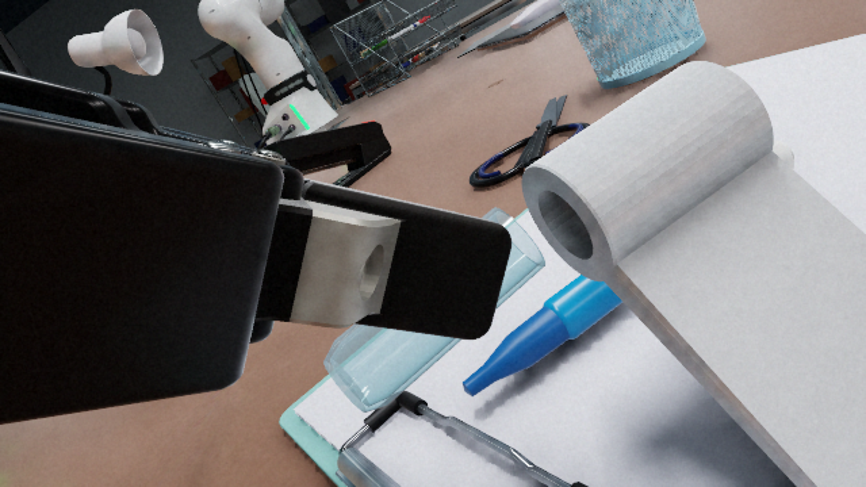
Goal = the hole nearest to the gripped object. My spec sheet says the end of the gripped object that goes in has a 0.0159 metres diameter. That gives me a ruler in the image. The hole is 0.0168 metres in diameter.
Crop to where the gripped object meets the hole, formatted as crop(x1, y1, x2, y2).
crop(220, 57, 650, 487)
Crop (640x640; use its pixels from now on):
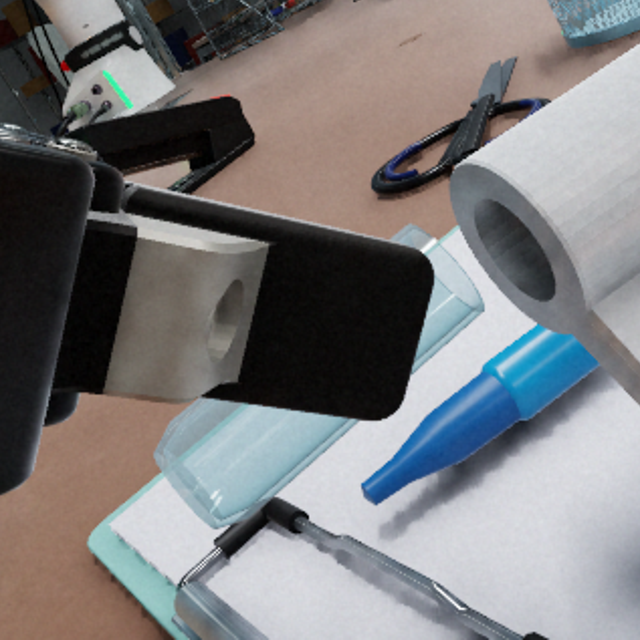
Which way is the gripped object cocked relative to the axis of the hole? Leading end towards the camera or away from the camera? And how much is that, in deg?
5° towards
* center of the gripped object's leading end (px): (444, 268)
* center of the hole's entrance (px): (513, 250)
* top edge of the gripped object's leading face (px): (406, 225)
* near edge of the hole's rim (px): (534, 236)
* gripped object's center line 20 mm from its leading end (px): (332, 364)
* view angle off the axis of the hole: 68°
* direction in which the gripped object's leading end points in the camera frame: [0.76, -0.64, 0.11]
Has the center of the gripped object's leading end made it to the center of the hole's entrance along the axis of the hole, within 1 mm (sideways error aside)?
no
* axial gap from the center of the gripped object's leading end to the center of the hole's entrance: 9.9 mm
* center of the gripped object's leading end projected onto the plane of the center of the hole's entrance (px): (501, 229)
